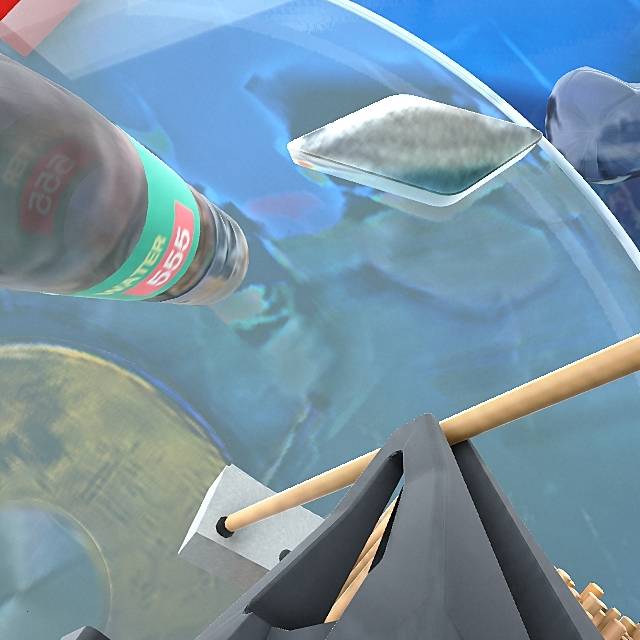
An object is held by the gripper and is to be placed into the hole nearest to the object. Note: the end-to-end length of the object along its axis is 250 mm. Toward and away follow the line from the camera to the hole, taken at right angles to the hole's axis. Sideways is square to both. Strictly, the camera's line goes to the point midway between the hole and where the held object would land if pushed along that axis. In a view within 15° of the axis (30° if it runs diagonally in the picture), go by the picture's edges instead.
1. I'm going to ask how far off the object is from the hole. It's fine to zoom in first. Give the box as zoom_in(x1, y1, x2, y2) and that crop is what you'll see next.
zoom_in(170, 450, 270, 550)
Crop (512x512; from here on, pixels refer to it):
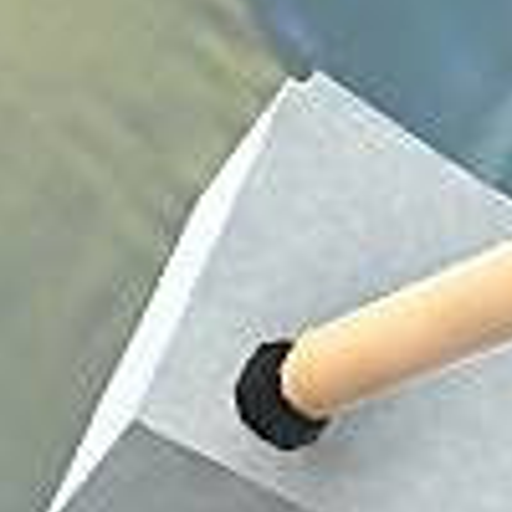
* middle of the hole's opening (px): [285, 394]
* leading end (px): [314, 375]
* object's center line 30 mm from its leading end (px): [466, 311]
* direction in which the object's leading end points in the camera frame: [-0.58, 0.51, 0.64]
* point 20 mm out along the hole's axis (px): [374, 292]
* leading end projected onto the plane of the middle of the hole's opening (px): [303, 388]
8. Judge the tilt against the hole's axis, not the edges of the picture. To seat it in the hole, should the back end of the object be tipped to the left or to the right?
left
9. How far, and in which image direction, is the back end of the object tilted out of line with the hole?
12° to the right
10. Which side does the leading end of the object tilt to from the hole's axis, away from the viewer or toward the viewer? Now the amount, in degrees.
away, 10°
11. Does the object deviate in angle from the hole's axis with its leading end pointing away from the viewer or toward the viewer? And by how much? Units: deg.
away, 10°
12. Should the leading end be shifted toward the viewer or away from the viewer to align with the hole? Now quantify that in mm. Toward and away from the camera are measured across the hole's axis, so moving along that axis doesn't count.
toward, 1.7 mm
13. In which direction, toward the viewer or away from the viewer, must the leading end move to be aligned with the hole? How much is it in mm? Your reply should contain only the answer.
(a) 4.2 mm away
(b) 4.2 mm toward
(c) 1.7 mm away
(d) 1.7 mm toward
d
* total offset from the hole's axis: 1.9 mm
